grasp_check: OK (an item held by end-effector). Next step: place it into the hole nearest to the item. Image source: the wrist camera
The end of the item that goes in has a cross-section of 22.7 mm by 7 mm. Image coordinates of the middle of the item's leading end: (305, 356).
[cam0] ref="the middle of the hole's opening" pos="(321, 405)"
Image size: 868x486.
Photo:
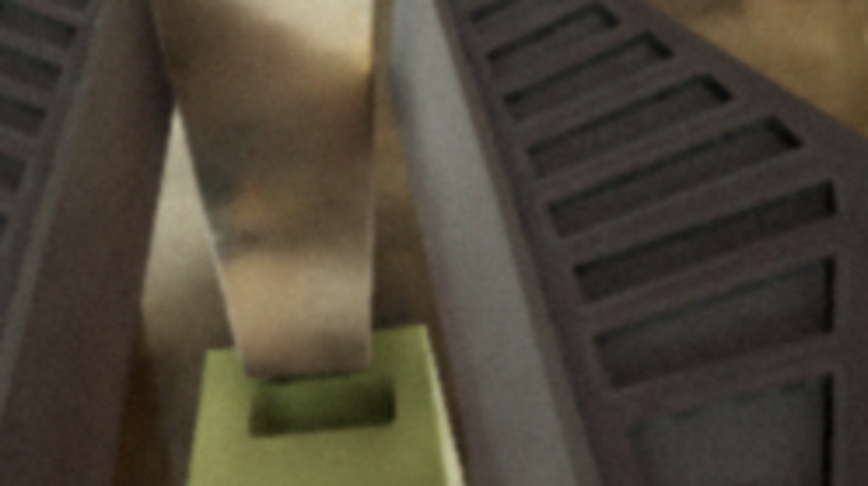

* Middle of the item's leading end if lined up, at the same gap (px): (319, 399)
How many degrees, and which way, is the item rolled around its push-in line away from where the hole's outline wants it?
3° counterclockwise.
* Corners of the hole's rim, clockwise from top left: (252, 387), (392, 372), (397, 424), (248, 438)
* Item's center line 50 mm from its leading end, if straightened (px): (224, 135)
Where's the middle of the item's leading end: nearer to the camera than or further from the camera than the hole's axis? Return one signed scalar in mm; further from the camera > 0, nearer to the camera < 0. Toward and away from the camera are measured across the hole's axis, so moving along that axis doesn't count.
9
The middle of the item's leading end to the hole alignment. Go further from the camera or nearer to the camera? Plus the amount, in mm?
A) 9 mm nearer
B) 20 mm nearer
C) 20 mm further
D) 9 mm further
A
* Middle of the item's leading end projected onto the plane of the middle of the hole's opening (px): (307, 362)
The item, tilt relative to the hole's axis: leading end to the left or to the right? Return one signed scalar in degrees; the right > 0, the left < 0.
-7
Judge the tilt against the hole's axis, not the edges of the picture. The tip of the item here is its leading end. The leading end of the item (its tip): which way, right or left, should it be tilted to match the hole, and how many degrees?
Right, 7°
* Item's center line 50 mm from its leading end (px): (286, 169)
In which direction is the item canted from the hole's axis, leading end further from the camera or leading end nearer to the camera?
Further
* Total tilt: 14 degrees
